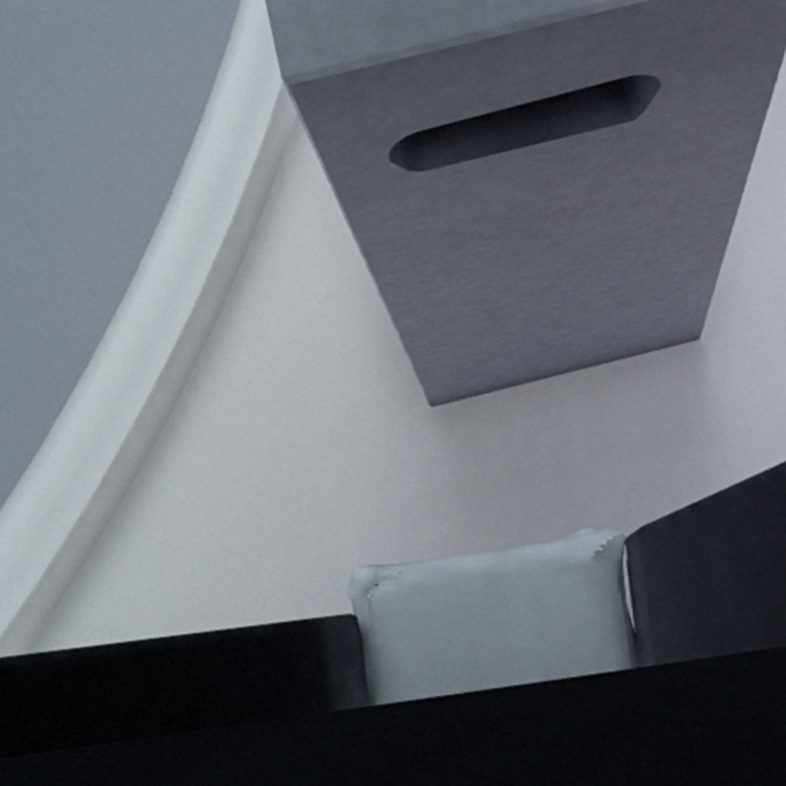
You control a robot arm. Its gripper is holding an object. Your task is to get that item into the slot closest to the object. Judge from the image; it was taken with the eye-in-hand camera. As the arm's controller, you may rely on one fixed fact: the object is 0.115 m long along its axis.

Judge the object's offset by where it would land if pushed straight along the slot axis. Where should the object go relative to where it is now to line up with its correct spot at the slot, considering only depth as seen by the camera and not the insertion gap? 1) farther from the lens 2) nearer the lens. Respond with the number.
2
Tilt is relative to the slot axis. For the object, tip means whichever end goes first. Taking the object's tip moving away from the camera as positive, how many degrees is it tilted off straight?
-6°
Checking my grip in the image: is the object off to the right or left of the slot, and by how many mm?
Left, 12 mm
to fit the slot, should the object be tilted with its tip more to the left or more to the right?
left
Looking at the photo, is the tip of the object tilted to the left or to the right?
To the right.
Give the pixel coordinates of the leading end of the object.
(483, 542)
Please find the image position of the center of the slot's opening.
(525, 124)
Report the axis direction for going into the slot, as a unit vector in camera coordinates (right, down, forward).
[-0.25, -0.91, 0.32]
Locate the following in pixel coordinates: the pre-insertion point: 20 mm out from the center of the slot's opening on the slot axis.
(584, 337)
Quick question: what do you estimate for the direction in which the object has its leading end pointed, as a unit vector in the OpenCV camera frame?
[-0.14, -0.96, 0.23]
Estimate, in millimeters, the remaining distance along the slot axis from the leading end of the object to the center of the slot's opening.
34 mm
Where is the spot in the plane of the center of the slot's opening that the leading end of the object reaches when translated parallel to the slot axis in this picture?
(395, 170)
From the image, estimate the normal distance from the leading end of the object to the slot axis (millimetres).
12 mm
